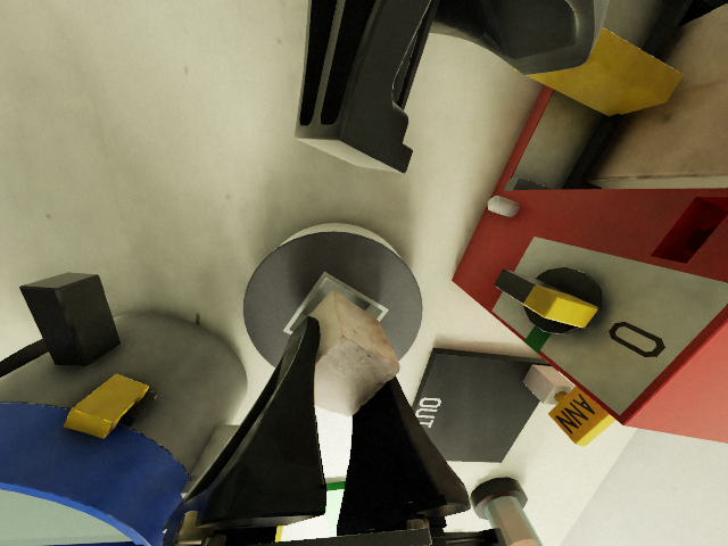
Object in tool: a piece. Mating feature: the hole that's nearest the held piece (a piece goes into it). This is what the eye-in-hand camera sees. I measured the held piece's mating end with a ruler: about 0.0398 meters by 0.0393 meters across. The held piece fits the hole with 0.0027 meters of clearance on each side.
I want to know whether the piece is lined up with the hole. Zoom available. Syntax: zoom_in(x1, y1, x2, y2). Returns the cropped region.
zoom_in(220, 230, 390, 400)
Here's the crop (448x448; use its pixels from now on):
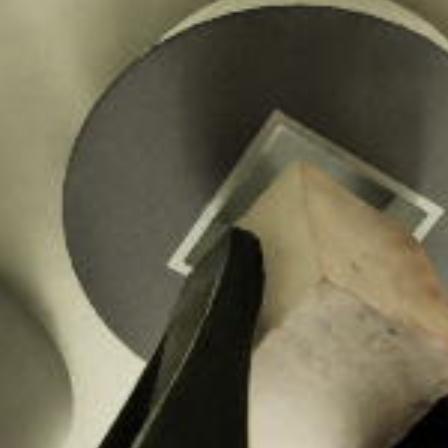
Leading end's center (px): (305,256)
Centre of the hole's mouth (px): (306,237)
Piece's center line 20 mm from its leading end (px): (316,316)
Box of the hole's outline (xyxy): [181, 122, 430, 336]
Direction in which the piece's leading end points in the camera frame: [-0.23, -0.40, 0.89]
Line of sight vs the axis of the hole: 33°
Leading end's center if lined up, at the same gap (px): (304,256)
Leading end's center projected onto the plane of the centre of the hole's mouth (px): (306,237)
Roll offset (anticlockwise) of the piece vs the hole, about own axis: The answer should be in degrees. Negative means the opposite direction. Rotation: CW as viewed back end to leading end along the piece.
-8
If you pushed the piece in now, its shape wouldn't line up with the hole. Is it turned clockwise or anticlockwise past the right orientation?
It's turned clockwise past it.
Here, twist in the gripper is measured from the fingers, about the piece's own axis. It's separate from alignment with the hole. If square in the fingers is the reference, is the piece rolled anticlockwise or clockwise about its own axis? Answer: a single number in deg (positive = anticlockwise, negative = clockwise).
-6
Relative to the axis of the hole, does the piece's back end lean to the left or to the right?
Right
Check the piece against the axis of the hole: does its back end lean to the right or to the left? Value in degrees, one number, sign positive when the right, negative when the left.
+9
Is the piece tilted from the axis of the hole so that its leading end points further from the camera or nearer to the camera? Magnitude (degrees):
3° nearer
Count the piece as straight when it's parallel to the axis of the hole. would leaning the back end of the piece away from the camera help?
no
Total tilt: 10°
